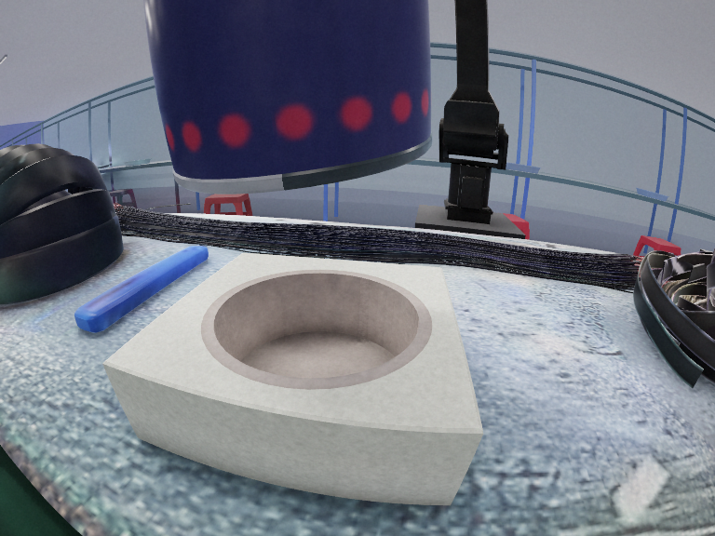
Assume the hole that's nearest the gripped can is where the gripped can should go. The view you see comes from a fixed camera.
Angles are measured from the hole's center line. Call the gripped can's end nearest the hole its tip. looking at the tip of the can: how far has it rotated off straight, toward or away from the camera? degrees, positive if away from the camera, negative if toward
+13°

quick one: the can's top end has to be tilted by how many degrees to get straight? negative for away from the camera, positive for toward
-13°

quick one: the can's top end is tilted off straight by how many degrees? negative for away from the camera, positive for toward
+13°

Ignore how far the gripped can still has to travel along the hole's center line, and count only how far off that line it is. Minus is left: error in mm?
-3.7 mm

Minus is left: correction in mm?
3.7 mm

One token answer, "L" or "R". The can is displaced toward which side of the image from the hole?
L

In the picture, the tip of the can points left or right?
right

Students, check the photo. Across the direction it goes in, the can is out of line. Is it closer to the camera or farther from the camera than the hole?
Closer

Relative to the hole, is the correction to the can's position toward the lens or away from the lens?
Away from the lens

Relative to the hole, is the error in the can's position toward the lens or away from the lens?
Toward the lens
